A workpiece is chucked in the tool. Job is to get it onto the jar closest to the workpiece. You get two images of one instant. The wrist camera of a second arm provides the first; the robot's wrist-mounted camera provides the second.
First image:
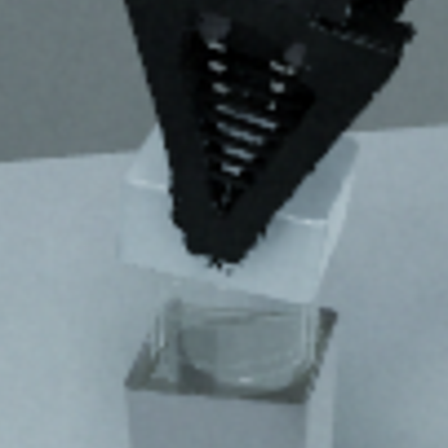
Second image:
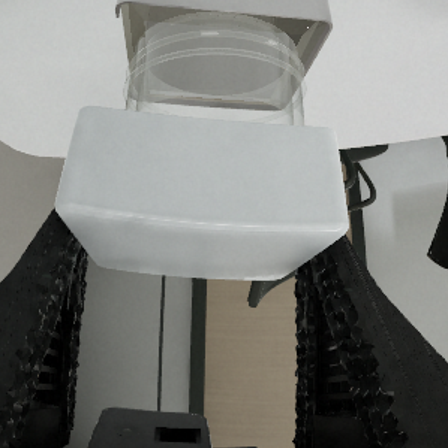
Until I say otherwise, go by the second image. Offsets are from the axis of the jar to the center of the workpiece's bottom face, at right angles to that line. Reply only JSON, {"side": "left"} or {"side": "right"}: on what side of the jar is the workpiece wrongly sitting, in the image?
{"side": "left"}
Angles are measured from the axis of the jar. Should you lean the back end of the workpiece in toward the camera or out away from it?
away
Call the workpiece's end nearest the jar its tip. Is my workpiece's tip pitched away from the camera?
Yes.
